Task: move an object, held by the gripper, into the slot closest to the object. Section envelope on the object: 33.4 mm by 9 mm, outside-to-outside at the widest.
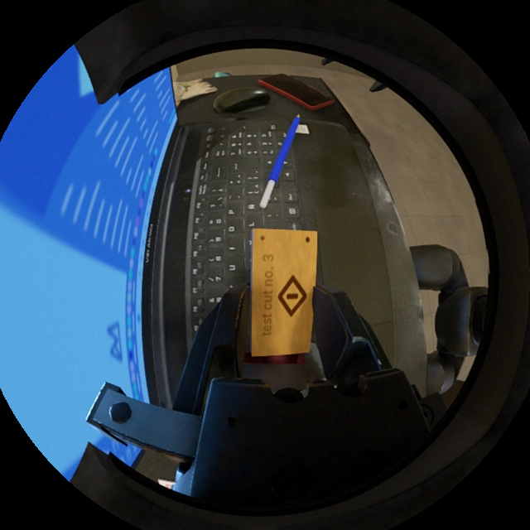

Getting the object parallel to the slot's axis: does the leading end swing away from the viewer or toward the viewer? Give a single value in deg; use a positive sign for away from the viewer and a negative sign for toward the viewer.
2

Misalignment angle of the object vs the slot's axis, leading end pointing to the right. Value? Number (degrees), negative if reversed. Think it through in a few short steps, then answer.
Leading end at (279, 351)
50 mm back along its center line: (283, 265)
If it were straight, that would be at (286, 265)
The difference has a component of 2.3 px to the left
At about 1.94 px/mm, that's 2.3 / 1.94 = 1.2 mm
Its tail end leans asin(1.2 / 50) = 1° that way, so its leading end points to the right
Answer: 1

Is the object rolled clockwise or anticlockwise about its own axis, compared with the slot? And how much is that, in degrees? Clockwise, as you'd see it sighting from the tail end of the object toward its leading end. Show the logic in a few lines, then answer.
Across its leading end, its midline runs from (251, 352) to (306, 348)
Matched to the slot, that would run from (250, 351) to (307, 350)
So it's rolled about 7° anticlockwise
Answer: anticlockwise, 7°

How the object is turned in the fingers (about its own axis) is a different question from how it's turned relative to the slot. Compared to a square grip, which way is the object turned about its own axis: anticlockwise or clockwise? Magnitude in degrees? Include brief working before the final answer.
Across its leading end, its midline runs from (251, 352) to (306, 348)
Square in the fingers, that would run from (250, 350) to (308, 350)
So it's rolled about 9° anticlockwise
Answer: anticlockwise, 9°

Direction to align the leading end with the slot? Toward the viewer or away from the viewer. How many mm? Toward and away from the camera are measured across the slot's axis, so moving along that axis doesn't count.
away, 0.6 mm
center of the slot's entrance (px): (270, 358)
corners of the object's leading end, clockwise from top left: (250, 349), (304, 345), (309, 352), (251, 356)
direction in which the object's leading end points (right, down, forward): [-0.02, 1.00, 0.10]
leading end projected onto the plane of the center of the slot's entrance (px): (279, 359)
